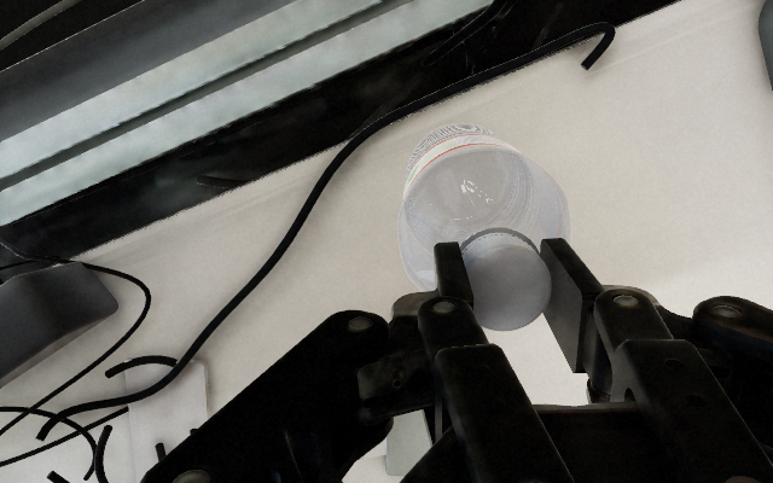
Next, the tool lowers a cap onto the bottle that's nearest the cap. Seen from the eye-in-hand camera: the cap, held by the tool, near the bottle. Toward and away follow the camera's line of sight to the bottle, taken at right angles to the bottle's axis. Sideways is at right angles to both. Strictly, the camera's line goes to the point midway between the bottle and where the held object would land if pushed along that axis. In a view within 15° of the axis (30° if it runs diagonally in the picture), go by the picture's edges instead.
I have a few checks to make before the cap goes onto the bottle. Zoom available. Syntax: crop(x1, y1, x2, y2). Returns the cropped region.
crop(410, 200, 590, 380)
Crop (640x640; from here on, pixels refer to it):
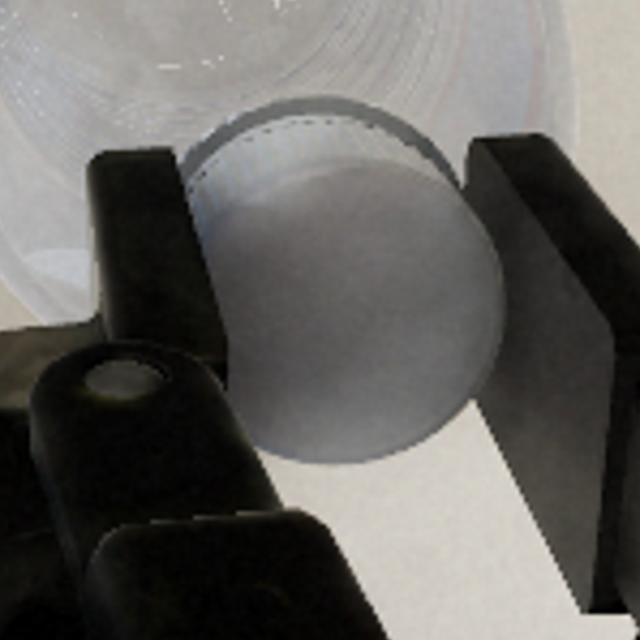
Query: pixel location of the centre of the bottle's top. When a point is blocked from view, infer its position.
(302, 214)
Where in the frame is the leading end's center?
(307, 250)
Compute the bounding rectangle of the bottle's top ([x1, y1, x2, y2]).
[174, 89, 433, 335]
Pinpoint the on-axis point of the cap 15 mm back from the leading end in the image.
(339, 313)
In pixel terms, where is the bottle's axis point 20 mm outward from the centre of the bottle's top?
(332, 287)
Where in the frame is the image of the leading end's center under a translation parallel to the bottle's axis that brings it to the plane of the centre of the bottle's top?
(287, 199)
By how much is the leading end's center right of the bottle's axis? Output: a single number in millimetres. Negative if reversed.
-1
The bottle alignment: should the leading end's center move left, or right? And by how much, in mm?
right, 1 mm
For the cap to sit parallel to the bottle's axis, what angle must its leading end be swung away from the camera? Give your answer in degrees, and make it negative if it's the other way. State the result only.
1
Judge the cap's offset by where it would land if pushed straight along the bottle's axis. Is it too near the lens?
Yes
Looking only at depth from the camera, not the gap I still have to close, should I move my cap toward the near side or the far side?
Toward the far side.
